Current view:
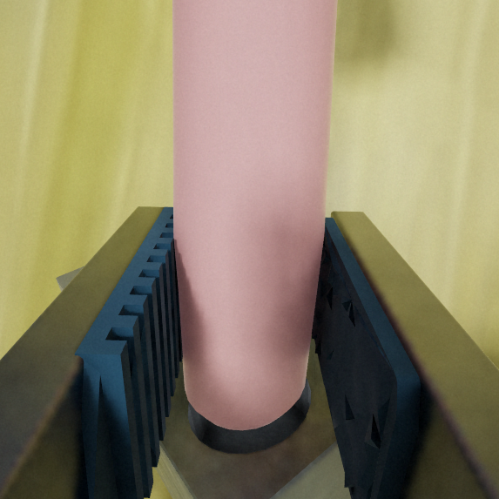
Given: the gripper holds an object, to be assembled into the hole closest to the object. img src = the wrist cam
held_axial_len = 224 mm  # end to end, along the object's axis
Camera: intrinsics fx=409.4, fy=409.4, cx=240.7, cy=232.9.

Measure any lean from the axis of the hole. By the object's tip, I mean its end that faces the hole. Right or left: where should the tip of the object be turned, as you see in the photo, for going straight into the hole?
right

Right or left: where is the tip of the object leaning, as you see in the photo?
left

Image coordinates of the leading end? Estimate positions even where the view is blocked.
(245, 389)

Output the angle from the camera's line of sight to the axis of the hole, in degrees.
40.3°

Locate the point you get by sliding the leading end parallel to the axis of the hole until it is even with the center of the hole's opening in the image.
(247, 405)

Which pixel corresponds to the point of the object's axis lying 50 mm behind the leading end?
(248, 135)

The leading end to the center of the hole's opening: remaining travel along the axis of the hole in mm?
4.4 mm

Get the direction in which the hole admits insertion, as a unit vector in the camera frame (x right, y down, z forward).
[0.11, 0.88, 0.47]

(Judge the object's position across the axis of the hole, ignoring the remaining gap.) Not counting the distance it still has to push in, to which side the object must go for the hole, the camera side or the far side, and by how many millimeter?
To the far side, 1.8 mm.

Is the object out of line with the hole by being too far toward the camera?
Yes

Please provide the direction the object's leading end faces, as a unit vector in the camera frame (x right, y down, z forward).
[0.00, 0.89, 0.45]

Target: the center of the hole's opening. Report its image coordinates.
(249, 397)

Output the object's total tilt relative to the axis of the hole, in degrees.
6.9°
